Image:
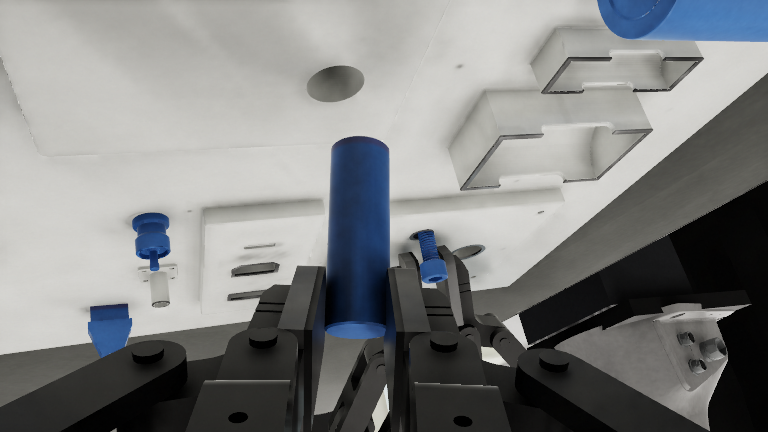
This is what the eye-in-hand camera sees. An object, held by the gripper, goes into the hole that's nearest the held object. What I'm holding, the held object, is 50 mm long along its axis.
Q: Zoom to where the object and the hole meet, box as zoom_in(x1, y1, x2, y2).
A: zoom_in(170, 50, 540, 420)
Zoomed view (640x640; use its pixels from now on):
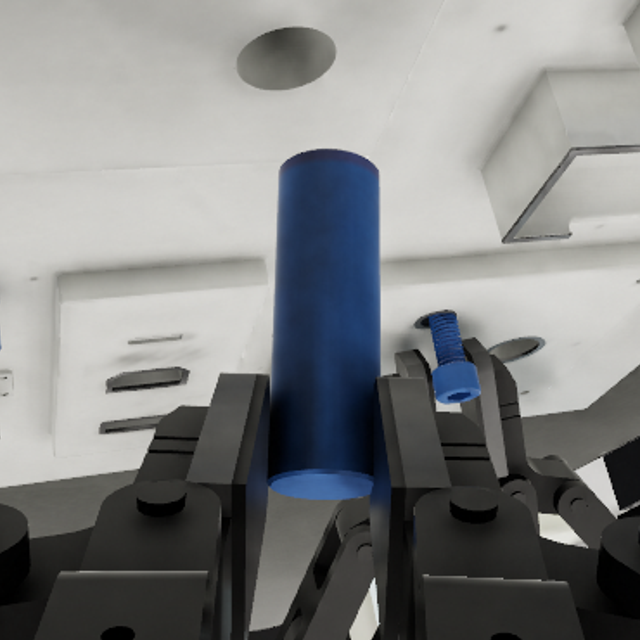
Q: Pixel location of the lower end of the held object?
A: (329, 172)
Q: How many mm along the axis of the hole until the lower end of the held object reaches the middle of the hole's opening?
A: 22.6 mm
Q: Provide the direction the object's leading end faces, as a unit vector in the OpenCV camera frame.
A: [0.00, -0.92, 0.40]
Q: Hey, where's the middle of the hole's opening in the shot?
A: (286, 60)
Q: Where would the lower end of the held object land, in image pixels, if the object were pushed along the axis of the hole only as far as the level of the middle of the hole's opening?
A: (301, 57)
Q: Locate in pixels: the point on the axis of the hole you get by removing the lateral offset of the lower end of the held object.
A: (313, 176)
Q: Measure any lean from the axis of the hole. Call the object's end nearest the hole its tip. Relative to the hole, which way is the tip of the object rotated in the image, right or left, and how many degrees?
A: Right, 13 degrees
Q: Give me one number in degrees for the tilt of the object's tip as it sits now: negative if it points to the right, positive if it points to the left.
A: -13°
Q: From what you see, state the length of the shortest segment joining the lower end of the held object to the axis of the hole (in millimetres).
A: 2.5 mm
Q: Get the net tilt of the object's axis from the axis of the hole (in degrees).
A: 13°
